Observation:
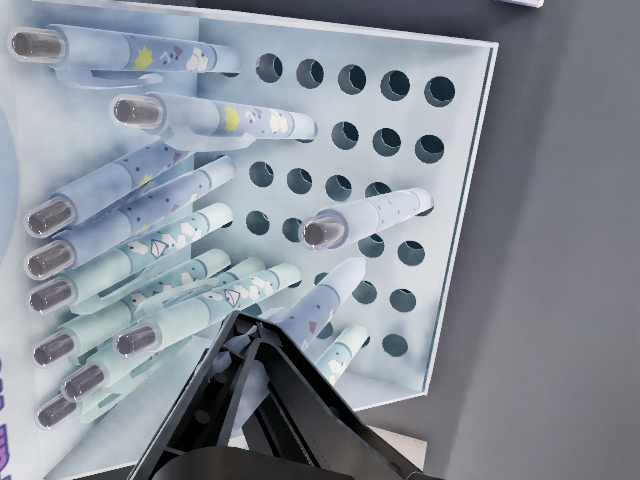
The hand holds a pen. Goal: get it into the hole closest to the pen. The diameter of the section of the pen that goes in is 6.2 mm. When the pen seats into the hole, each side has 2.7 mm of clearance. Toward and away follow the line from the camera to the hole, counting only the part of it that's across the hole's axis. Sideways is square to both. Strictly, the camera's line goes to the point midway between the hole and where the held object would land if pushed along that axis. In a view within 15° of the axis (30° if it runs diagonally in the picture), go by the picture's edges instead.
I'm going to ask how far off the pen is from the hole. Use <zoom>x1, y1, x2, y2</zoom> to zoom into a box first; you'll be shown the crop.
<zoom>320, 210, 420, 310</zoom>
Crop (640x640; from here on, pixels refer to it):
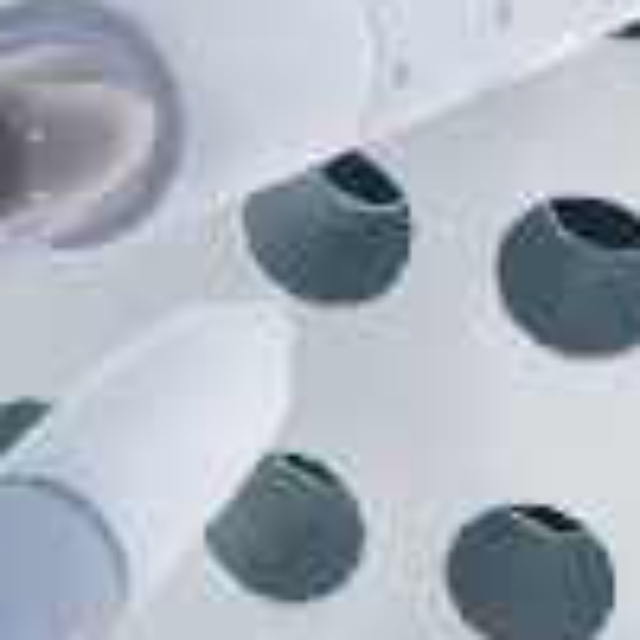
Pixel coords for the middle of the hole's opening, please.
(325, 229)
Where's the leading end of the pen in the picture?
(270, 321)
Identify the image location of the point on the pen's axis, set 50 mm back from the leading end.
(29, 572)
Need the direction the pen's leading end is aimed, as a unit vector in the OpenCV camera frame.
[0.31, -0.22, 0.93]
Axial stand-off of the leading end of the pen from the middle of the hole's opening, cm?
1.79 cm
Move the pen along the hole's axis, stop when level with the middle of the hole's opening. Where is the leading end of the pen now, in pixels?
(325, 222)
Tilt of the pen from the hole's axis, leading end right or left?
right
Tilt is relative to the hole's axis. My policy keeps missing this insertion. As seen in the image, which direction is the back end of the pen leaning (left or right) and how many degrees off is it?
Left, 5 degrees
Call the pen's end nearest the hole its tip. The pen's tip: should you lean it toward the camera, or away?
toward
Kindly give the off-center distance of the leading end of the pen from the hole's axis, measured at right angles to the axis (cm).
0.05 cm
